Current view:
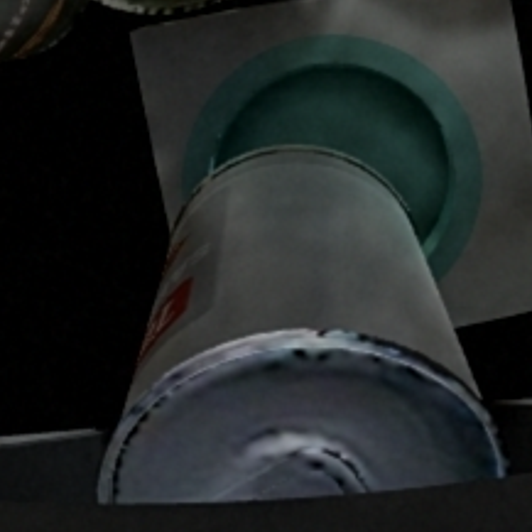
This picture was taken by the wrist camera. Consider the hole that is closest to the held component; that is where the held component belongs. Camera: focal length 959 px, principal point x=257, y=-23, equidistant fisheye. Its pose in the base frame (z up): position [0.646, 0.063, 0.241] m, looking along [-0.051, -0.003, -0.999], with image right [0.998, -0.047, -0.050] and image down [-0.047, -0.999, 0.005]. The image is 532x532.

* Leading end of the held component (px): x=293, y=265
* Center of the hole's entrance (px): x=332, y=185
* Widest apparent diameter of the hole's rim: 247 px
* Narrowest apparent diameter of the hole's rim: 237 px
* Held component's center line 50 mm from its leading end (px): x=299, y=380
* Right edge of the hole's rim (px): x=455, y=184
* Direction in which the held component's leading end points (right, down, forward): [0.02, -0.09, 1.00]
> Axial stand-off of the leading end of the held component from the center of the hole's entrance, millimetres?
Can't tell exactly when looking along the axis: about 11 to 35 mm. A side view would help.
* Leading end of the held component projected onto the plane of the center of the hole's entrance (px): x=295, y=228
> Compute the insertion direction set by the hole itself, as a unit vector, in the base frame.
[0.00, 0.00, -1.00]
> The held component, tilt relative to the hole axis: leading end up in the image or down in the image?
Up
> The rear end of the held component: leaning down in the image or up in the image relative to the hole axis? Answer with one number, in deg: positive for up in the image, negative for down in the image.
-5
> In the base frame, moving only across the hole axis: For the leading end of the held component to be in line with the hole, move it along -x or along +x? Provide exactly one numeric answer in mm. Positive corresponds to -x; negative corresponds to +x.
-9.3
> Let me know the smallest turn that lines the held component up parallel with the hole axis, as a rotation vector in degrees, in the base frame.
[-5, -2, 0]
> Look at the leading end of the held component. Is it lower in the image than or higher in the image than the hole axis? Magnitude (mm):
Lower, 10.7 mm
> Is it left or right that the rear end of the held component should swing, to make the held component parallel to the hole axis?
Left
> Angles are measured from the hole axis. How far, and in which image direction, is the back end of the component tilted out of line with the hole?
2° to the right
